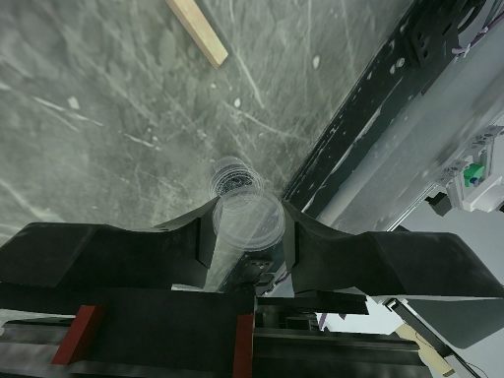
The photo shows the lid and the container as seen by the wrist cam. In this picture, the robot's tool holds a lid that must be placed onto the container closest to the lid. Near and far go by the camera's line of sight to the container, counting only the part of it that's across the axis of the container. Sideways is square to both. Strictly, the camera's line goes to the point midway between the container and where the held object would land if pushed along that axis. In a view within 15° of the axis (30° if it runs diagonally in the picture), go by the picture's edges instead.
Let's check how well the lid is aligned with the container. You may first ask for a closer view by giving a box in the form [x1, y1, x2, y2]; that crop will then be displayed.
[200, 180, 310, 290]
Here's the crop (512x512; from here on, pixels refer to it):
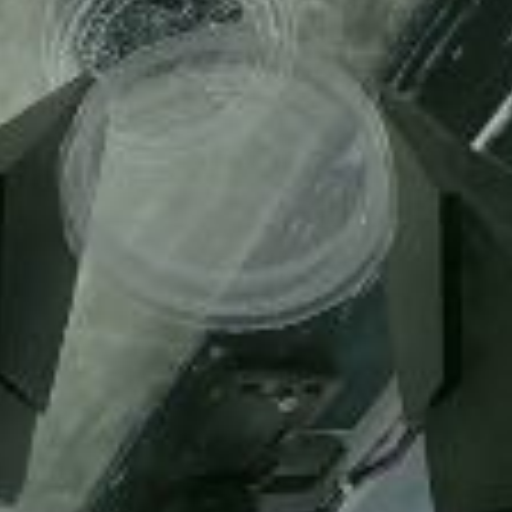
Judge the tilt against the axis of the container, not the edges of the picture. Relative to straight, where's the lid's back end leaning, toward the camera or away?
It's leaning toward the camera.
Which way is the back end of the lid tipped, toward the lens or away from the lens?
Toward the lens
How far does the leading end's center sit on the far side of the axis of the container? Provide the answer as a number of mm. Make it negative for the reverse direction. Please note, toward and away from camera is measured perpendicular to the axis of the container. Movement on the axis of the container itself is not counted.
-0.8
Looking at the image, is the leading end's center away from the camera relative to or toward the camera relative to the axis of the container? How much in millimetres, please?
Toward, 0.8 mm
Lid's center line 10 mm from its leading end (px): (225, 206)
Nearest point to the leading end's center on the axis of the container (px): (239, 166)
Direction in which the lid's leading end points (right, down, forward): [0.05, -0.47, 0.88]
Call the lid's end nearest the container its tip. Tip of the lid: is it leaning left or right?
Right.
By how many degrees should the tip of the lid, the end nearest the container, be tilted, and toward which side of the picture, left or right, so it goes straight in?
20° to the left
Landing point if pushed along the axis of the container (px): (172, 63)
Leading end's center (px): (228, 169)
